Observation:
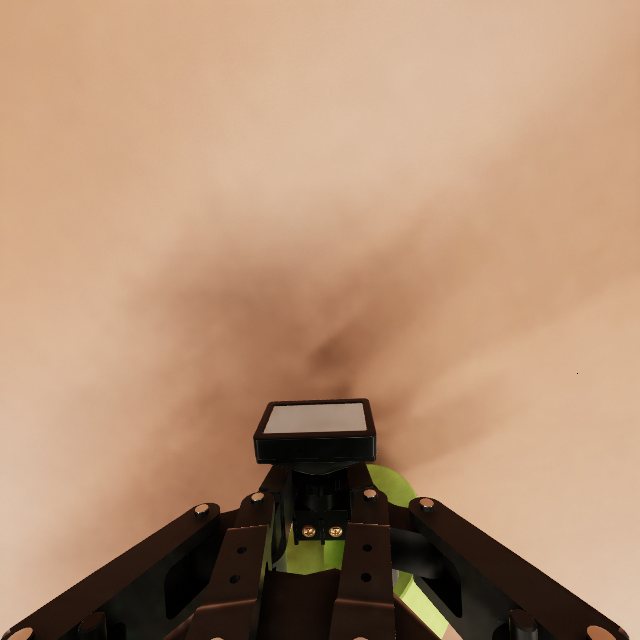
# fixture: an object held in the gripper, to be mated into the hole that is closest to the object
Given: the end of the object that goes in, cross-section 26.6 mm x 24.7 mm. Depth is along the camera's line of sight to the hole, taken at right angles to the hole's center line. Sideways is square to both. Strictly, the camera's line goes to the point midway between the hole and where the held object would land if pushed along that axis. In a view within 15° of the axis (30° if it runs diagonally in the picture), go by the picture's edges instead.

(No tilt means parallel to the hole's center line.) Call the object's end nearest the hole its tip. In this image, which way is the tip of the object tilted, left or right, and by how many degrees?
Left, 26.5 degrees
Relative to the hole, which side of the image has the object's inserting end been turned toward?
Left
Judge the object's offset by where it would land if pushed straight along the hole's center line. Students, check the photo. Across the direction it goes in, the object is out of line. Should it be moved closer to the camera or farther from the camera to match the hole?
Closer
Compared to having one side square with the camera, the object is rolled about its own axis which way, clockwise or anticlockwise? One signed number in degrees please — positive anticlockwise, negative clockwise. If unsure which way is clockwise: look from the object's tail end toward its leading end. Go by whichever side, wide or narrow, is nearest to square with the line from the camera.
-5.9
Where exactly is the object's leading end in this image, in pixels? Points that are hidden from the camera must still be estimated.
(324, 523)
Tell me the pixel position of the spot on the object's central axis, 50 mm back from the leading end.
(317, 433)
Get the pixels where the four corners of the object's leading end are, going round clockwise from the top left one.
(300, 505), (349, 504), (352, 545), (294, 545)
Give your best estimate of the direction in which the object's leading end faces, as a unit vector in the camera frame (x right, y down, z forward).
[0.06, 0.98, 0.21]
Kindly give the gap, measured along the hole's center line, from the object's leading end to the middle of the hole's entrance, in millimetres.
10 mm
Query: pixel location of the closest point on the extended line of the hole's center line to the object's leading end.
(339, 519)
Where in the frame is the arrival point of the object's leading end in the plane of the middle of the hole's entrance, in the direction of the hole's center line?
(333, 535)
